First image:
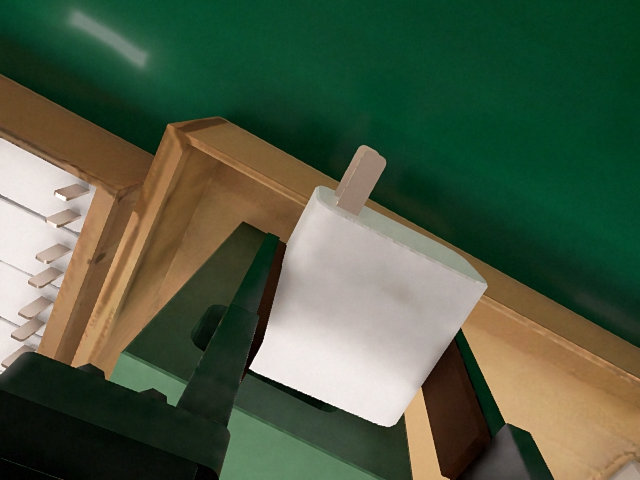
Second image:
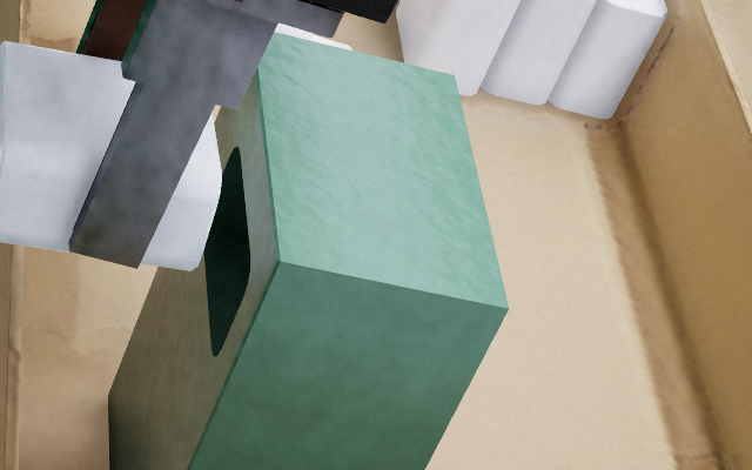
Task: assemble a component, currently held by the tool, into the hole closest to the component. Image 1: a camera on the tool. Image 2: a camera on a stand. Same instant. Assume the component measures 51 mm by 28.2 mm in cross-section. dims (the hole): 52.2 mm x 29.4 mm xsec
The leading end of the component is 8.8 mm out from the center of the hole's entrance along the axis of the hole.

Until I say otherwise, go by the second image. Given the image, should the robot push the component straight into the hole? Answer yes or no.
No. Swing the component's back end 3 degrees toward the top of the picture, pivoting on its leading end. Roll it 5 degrees clockwise, as seen from its back end. Move the component 17 mm toward the bottom of the picture and 5 mm toward the viewer. Then slide it straight in.
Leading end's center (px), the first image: [317, 371]
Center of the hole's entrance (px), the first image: [271, 354]
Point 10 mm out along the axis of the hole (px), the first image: [285, 331]
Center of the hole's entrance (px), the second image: [225, 249]
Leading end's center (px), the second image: [200, 172]
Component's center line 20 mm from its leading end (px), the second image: [117, 158]
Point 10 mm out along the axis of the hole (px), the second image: [185, 241]
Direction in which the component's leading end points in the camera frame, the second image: [0.95, 0.15, 0.28]
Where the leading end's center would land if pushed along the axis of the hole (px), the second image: [236, 179]
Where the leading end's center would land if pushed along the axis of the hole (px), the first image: [304, 392]
